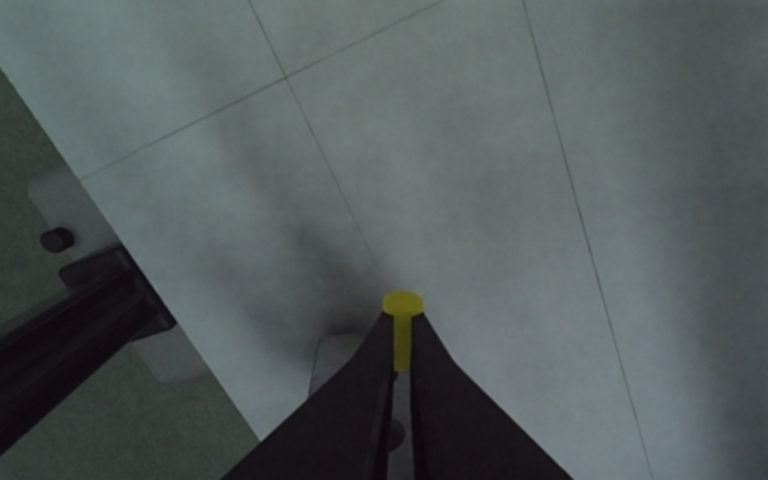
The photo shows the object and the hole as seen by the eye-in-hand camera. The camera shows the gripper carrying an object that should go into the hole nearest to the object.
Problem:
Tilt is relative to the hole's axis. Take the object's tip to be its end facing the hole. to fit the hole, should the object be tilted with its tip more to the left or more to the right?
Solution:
right

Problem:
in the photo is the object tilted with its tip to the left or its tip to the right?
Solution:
left

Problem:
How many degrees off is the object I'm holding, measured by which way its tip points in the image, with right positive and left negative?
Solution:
-6°

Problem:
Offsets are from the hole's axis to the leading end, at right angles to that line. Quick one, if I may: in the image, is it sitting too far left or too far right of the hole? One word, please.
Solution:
right

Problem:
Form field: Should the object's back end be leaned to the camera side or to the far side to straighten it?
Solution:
The back end should be leaned 3° to the far side.

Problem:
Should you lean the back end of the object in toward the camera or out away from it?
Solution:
away

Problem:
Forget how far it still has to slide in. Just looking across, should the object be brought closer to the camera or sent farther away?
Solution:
farther away

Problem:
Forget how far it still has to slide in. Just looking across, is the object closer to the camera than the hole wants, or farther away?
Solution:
closer
